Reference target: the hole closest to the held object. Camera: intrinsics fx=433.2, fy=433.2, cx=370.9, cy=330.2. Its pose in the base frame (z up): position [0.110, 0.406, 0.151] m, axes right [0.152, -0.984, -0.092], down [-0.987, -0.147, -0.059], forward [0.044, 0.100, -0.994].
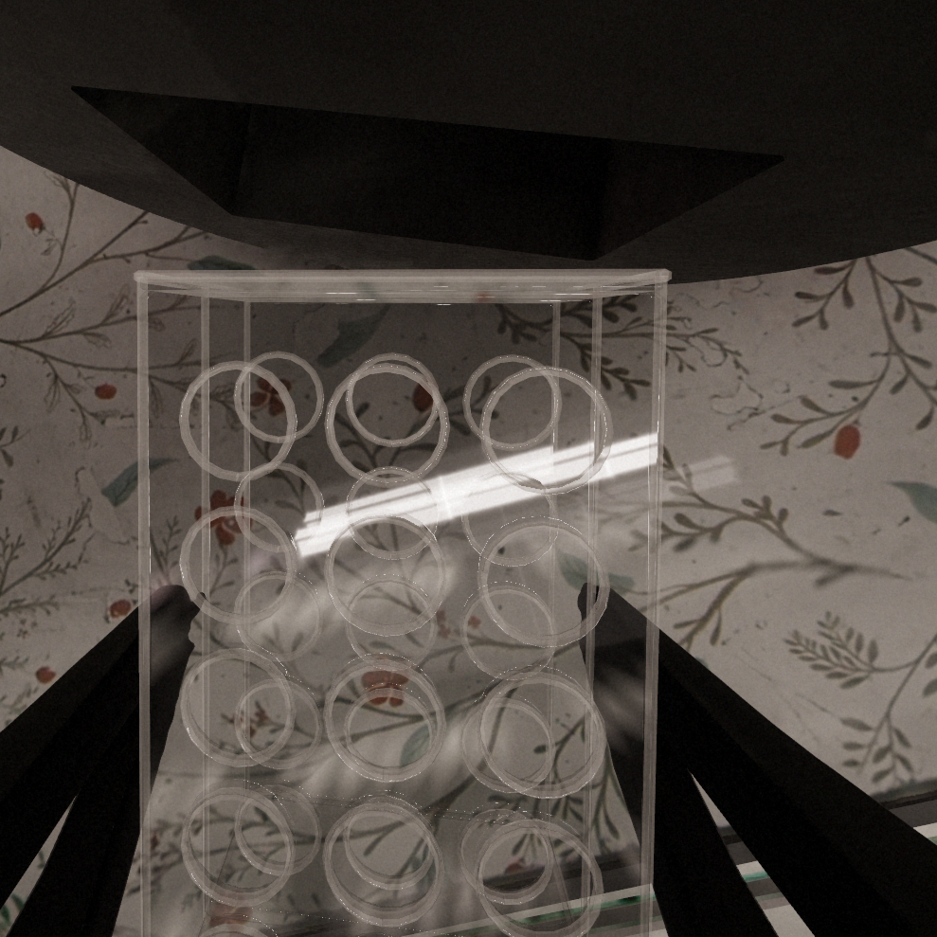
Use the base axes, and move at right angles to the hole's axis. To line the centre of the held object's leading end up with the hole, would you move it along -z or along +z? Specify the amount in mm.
+z, 13.8 mm
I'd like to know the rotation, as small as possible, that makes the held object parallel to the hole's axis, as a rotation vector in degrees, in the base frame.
[0, 5, -8]
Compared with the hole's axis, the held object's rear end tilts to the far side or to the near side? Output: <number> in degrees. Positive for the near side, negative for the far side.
-4
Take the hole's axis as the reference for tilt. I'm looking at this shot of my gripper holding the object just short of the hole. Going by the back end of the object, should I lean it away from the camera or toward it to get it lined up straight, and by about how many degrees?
Toward the camera, 4°
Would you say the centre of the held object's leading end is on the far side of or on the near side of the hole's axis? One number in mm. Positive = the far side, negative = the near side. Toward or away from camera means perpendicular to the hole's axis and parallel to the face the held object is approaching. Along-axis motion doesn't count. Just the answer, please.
13.8
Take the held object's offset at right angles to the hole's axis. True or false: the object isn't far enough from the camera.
False
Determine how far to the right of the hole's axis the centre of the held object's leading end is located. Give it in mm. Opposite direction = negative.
0.7
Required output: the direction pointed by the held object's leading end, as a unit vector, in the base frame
[0.99, 0.14, 0.08]
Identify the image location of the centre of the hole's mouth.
(402, 197)
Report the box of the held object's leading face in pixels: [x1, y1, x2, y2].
[129, 267, 675, 291]
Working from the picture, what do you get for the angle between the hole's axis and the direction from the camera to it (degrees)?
70°
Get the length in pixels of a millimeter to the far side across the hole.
2.2
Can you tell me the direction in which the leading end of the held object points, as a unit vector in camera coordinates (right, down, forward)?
[0.01, -1.00, -0.02]
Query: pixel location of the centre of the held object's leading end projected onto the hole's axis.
(391, 268)
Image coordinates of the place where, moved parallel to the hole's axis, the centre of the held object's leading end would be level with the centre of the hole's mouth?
(402, 223)
